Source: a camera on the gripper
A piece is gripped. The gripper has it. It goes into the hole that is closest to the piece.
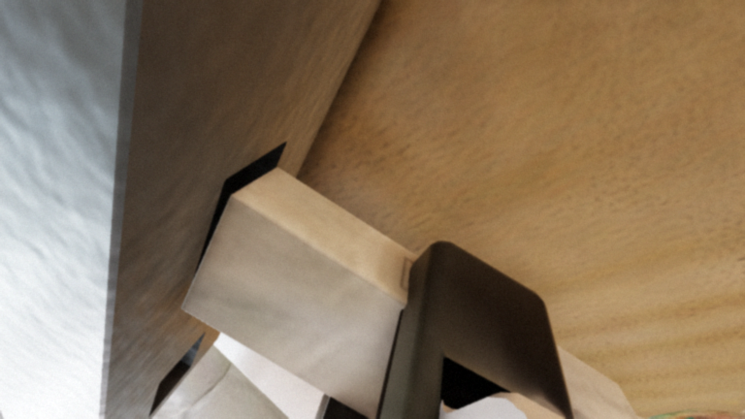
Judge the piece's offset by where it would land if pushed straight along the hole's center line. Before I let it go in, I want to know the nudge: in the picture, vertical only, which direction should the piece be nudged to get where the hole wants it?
Up
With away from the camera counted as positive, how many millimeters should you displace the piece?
2.2 mm
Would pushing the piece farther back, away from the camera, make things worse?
No
